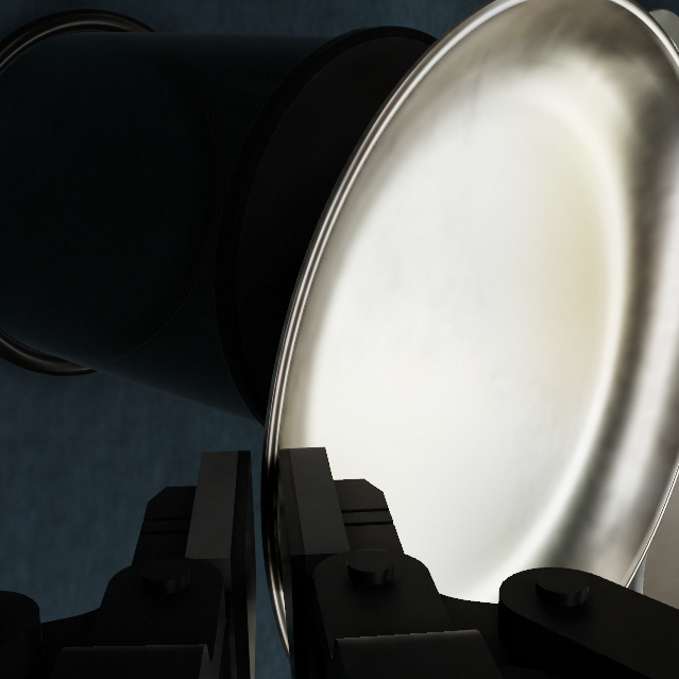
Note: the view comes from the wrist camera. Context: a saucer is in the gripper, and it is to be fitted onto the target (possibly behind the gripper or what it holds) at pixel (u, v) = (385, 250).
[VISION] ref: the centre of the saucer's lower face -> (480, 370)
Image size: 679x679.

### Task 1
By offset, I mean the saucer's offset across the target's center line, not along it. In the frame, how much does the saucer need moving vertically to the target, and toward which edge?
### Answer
18 mm, toward the top edge
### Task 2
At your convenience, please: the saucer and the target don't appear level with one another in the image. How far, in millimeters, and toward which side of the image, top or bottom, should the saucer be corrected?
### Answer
Toward the top, 18 mm
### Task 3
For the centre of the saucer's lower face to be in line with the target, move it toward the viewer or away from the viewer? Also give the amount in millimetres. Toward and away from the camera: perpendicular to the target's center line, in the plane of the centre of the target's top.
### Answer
8 mm toward
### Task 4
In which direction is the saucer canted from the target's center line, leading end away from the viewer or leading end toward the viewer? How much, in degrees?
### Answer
1 degree away
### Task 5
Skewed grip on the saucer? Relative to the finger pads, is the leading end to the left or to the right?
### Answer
left
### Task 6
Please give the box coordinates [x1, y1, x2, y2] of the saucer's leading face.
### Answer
[279, 76, 624, 644]
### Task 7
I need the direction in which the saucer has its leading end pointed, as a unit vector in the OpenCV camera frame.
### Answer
[-0.70, -0.21, 0.68]
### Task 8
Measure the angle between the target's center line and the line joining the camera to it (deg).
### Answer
53
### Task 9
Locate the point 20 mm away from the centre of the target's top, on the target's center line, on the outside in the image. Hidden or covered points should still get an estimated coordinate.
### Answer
(470, 267)
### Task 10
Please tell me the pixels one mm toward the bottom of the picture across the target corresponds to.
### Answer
5.1
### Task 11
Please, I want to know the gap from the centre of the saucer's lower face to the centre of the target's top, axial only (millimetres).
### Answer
22
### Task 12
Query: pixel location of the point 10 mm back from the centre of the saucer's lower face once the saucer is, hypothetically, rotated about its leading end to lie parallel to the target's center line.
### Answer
(526, 383)
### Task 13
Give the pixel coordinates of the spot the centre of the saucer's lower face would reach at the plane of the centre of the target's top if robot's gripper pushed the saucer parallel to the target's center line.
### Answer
(387, 345)
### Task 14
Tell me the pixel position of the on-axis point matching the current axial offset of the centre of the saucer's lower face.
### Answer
(481, 269)
